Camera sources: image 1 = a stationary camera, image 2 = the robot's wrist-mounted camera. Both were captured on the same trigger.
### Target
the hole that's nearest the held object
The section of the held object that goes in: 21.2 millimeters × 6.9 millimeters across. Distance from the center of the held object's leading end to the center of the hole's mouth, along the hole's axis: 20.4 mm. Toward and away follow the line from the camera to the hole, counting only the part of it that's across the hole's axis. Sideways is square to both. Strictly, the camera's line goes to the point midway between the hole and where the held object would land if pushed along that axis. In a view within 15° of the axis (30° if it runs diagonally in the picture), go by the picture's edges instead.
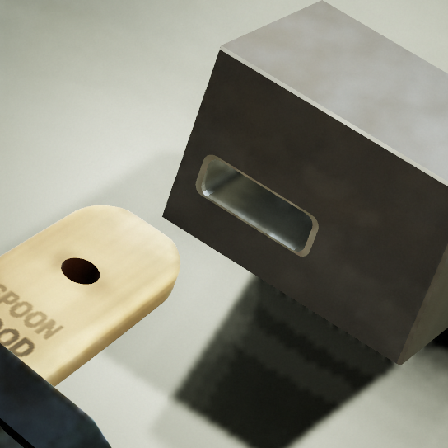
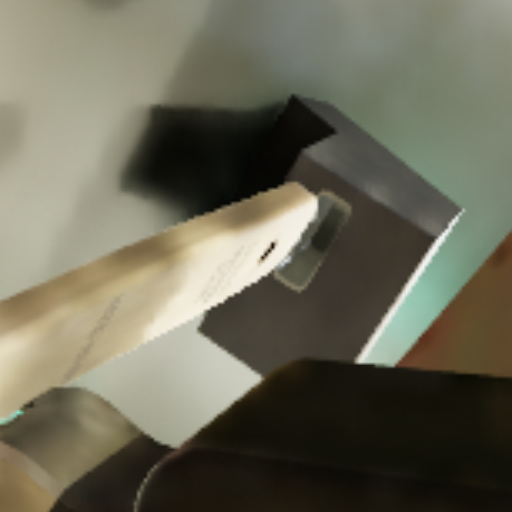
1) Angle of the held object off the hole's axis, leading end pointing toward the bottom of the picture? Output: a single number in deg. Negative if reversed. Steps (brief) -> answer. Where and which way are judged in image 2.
Leading end at [290, 222]
50 mm back along its center line: [190, 273]
If it were straight, that would be at [209, 278]
The difference has a component of 3.1 px toward the top of the picture
At about 5.73 px/mm, that's 3.1 / 5.73 = 0.5 mm
Its tail end leans asin(0.5 / 50) = 1° that way, so its leading end points toward the bottom of the picture
So: 1
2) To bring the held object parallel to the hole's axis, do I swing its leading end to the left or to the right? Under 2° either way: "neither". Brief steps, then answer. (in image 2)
Leading end at [290, 222]
50 mm back along its center line: [190, 273]
If it were straight, that would be at [209, 278]
The difference has a component of 18.9 px to the left
At about 5.56 px/mm, that's 18.9 / 5.56 = 3.4 mm
Its tail end leans asin(3.4 / 50) = 4° that way, so its leading end points to the right
So: Left
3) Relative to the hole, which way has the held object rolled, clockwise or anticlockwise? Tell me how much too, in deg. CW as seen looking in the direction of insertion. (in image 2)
Clockwise, 3°
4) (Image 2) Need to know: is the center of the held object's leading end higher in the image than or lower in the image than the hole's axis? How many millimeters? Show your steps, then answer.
Leading end at [290, 222], hole at [311, 241]
Gap along the axis ≈ 20.4 mm
Pushed straight in, it lands at [315, 205]
Its miss has a component of 37.1 px toward the top of the picture
Scale that way ≈ 4.39 px/mm
Offset = 37.1 / 4.39 = 8.5 mm
So: Higher, 8.5 mm
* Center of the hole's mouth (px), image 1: [256, 205]
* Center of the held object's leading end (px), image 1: [147, 236]
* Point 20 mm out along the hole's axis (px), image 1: [192, 242]
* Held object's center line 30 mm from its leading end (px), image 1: [37, 311]
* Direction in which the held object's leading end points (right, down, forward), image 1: [0.41, -0.38, 0.83]
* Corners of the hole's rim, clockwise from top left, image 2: [321, 192], [350, 211], [302, 290], [274, 271]
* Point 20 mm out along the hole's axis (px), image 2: [287, 261]
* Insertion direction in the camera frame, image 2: [0.41, -0.17, 0.89]
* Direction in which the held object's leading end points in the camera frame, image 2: [0.47, -0.16, 0.87]
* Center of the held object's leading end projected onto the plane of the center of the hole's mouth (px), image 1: [214, 199]
